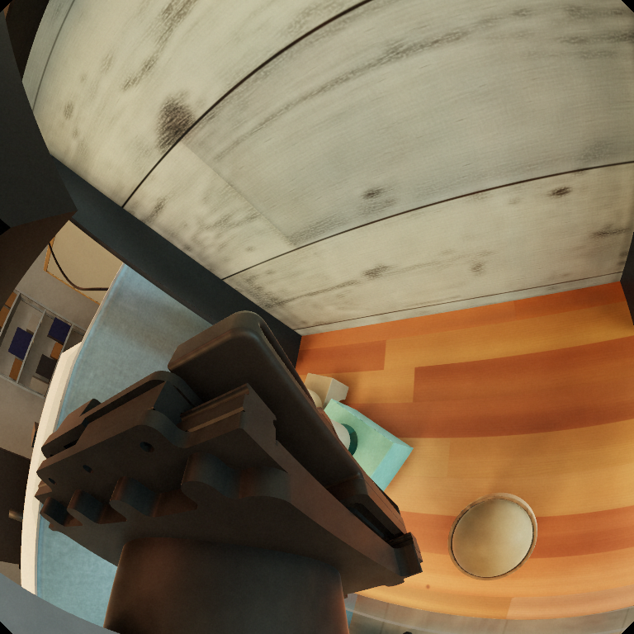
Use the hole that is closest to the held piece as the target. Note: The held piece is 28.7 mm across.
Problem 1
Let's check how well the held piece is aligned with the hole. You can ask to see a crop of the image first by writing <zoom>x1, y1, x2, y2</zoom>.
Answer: <zoom>300, 390, 400, 490</zoom>
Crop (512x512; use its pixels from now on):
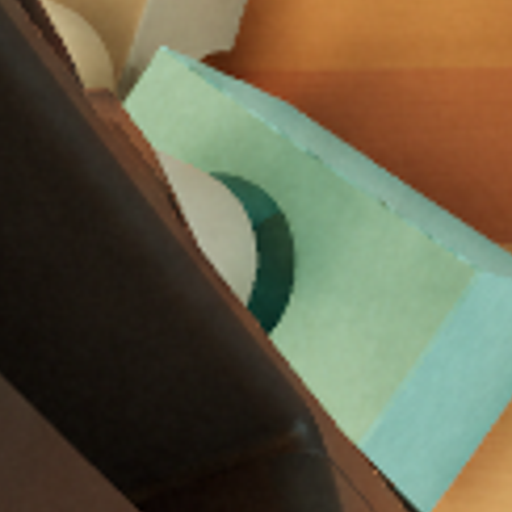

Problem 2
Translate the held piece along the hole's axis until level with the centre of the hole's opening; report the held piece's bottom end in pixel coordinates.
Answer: (188, 269)

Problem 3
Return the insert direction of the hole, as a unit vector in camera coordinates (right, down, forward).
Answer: [0.58, 0.46, 0.68]

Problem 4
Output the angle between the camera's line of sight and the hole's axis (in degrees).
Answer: 33 deg

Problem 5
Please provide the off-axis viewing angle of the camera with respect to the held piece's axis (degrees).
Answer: 19 deg

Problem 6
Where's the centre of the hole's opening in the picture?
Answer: (205, 270)

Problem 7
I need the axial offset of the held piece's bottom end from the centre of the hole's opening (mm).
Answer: 8.0 mm

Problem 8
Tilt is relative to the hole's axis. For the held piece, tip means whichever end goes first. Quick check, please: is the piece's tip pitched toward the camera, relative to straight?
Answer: No

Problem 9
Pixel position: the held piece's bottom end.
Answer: (158, 261)

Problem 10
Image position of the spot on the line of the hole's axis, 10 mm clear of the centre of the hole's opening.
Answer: (167, 261)

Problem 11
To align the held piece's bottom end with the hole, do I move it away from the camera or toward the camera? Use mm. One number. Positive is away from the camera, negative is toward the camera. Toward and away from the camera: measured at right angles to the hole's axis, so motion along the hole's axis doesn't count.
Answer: -2.8

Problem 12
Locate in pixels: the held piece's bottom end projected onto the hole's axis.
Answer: (175, 263)

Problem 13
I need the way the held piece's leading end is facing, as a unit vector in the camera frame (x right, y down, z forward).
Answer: [0.35, 0.46, 0.82]

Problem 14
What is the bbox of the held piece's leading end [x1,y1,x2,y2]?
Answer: [63, 163, 257, 360]

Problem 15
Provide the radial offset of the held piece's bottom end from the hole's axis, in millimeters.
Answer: 2.8 mm
